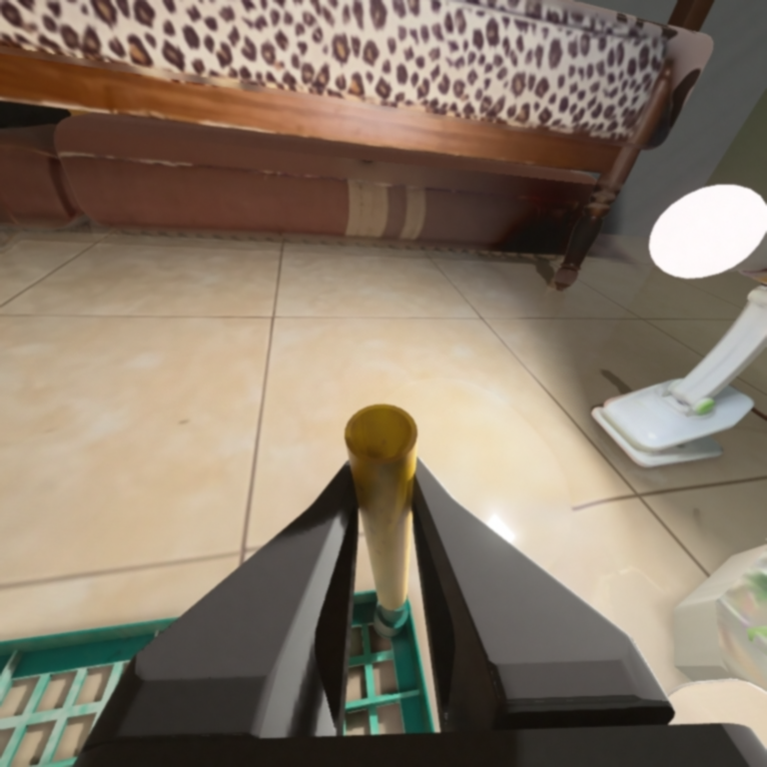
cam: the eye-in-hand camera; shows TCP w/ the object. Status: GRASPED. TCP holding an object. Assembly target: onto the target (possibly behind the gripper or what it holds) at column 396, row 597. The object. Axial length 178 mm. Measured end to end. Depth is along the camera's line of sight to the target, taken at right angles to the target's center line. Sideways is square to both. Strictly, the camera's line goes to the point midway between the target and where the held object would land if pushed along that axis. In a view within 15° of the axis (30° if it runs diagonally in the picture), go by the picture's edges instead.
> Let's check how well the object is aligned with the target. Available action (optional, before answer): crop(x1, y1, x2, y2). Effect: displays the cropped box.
crop(340, 530, 440, 630)
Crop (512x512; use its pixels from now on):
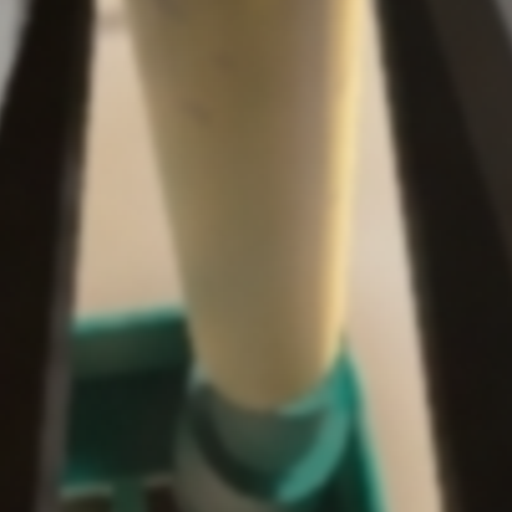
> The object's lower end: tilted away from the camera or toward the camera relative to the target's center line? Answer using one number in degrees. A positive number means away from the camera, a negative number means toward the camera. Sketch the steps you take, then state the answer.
Lower end at [265, 319]
50 mm back along its center line: [257, 206]
If it were straight, that would be at [322, 150]
The difference has a component of 76.3 px toward the camera
At about 9.46 px/mm, that's 76.3 / 9.46 = 8.1 mm
Its top leans asin(8.1 / 50) = 9° that way, so its lower end points away from the camera
Answer: +9
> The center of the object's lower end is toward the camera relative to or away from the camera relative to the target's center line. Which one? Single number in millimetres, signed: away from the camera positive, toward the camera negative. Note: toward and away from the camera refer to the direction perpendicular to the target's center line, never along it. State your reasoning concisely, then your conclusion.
Lower end at [265, 319], target at [289, 346]
Gap along the axis ≈ 9.4 mm
Pushed straight on, it lands at [256, 345]
Its miss has a component of 15.5 px toward the camera
Scale that way ≈ 8.31 px/mm
Offset = 15.5 / 8.31 = 1.9 mm
Answer: -1.9
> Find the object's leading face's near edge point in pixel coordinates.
[236, 403]
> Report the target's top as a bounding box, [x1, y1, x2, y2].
[232, 280, 347, 414]
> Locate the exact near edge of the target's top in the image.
[267, 409]
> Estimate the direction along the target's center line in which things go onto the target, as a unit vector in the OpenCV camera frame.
[-0.11, 0.77, 0.63]
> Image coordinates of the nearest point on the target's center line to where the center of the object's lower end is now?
[299, 319]
